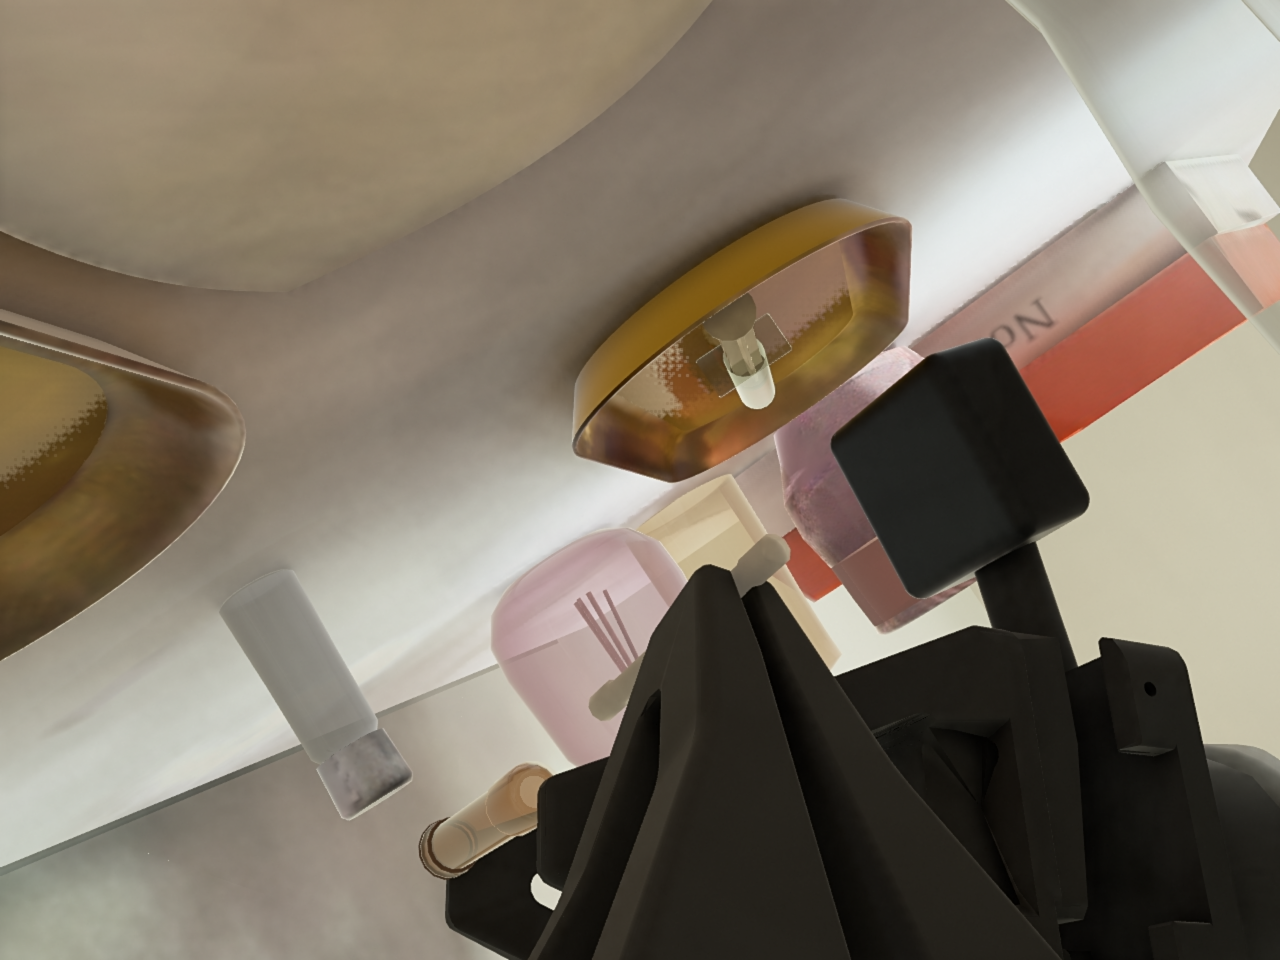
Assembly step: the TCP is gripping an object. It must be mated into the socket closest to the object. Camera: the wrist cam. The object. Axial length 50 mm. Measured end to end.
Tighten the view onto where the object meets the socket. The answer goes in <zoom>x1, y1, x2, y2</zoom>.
<zoom>460, 610, 650, 800</zoom>
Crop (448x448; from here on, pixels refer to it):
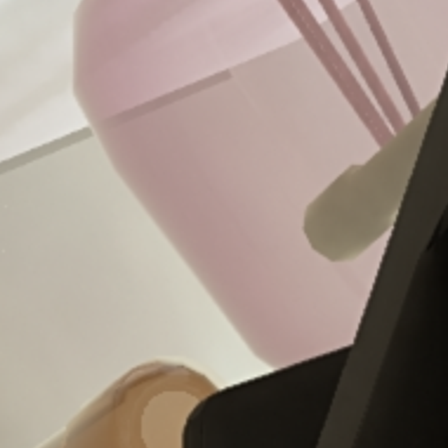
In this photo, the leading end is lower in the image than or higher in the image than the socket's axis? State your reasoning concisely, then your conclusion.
Leading end at (335, 228), socket at (176, 429)
Gap along the axis ≈ 24.6 mm
Pushed straight in, it lands at (196, 354)
Its miss has a component of 77.3 px toward the top of the picture
Scale that way ≈ 15.72 px/mm
Offset = 77.3 / 15.72 = 4.9 mm
Final answer: Higher
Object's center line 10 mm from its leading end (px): (402, 167)
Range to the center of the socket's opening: 20.6 cm
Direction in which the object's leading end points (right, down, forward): [-0.38, 0.46, 0.80]
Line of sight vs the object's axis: 29°
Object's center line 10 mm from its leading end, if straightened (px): (401, 168)
